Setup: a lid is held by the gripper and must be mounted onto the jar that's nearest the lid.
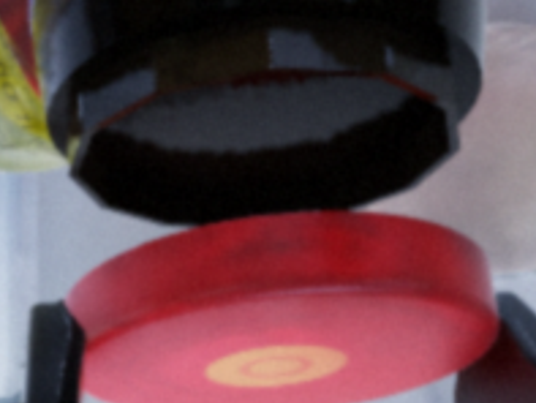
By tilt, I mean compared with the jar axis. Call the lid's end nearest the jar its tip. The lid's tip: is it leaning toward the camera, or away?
away

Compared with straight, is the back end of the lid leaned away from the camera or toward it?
Toward the camera

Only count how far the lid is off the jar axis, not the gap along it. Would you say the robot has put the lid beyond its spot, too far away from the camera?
Yes

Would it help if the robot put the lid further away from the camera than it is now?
No

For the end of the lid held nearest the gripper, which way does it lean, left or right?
right

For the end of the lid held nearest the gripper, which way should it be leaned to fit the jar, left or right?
left
